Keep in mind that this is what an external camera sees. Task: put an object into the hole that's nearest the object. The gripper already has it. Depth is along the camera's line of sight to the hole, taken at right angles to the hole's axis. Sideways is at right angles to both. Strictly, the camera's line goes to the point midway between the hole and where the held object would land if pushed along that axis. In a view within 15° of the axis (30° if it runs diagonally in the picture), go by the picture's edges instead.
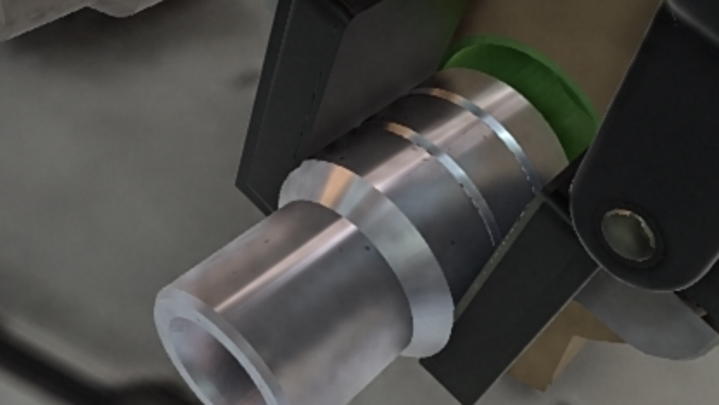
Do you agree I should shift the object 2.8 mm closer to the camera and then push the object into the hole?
Yes. It's already straight, so go ahead.
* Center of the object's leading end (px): (493, 157)
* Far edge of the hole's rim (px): (469, 180)
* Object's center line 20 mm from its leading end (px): (383, 246)
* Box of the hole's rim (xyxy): [436, 43, 608, 229]
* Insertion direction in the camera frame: [0.55, -0.49, 0.67]
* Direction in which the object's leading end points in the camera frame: [0.56, -0.49, 0.67]
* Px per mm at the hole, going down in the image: 7.9
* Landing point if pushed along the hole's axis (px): (505, 147)
